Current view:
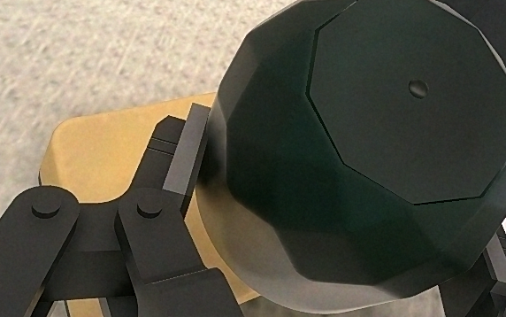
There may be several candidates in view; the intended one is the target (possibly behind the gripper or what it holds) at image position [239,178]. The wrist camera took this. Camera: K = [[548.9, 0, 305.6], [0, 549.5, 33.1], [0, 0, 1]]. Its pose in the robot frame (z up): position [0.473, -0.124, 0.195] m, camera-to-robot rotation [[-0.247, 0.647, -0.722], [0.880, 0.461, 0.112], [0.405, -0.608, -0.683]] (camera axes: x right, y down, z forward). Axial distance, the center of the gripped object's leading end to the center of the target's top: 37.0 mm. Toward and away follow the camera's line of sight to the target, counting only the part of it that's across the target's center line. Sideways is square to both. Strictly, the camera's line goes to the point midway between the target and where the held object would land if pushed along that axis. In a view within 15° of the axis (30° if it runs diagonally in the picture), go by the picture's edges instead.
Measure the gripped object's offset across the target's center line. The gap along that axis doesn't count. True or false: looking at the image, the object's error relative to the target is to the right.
True
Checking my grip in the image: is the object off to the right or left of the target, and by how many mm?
Right, 19.1 mm
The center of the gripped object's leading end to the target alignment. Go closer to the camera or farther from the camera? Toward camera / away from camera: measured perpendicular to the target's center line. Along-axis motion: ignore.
Farther
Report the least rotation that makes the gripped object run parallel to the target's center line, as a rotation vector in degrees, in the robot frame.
[-5, -14, 0]
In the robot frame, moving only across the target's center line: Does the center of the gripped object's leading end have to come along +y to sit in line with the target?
No
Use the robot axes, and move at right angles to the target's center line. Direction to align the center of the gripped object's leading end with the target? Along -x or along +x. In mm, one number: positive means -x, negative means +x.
8.0
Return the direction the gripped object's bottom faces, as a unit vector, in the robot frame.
[-0.24, 0.08, -0.97]
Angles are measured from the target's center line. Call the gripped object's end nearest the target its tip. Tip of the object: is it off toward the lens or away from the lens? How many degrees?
Away from the lens, 14.6°
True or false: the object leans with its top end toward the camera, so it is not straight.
True
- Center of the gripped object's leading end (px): (321, 172)
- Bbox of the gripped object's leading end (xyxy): [194, 60, 435, 313]
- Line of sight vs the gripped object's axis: 22.4°
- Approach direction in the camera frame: [-0.41, 0.61, 0.68]
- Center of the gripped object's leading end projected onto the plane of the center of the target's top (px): (276, 218)
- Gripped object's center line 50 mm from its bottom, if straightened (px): (410, 82)
